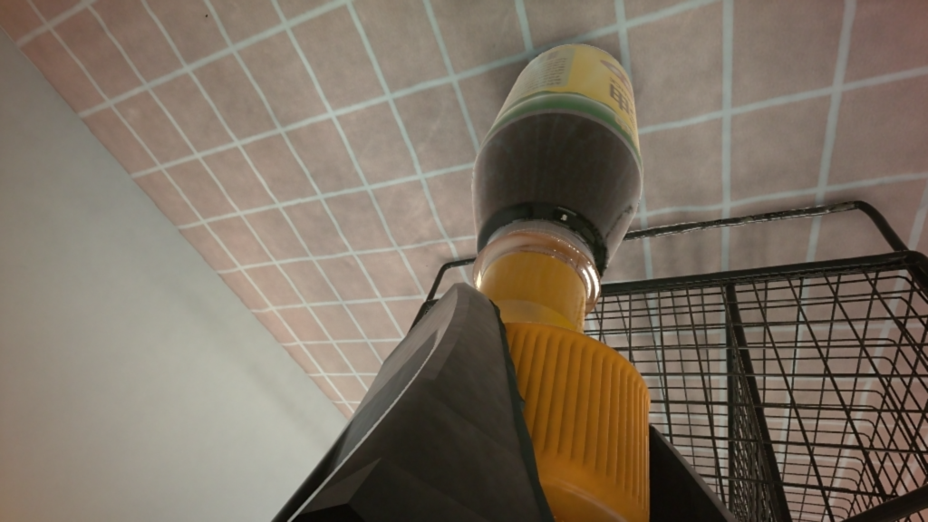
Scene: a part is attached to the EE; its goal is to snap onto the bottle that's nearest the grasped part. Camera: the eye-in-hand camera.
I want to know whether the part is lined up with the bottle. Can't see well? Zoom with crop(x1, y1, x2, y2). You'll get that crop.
crop(320, 132, 710, 522)
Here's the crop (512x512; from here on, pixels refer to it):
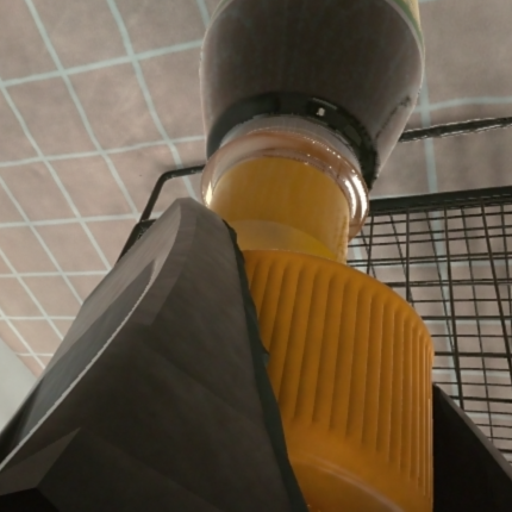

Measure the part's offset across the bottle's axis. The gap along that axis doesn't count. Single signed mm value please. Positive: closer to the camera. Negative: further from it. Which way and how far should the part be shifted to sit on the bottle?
-13.2

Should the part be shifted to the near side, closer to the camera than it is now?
No

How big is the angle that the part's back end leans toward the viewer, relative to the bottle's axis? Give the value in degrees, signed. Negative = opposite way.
-1

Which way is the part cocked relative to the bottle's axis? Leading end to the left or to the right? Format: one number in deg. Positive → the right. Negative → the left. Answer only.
0

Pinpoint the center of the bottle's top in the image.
[265, 276]

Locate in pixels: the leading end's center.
[290, 336]

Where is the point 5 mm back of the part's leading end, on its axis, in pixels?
[284, 373]

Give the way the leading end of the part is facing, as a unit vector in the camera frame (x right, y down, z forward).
[0.27, -0.64, 0.72]

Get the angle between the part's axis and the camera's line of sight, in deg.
57

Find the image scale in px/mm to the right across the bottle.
6.2

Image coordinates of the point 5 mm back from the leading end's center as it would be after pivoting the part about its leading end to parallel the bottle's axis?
[284, 373]

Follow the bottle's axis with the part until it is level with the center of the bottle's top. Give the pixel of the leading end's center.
[306, 225]
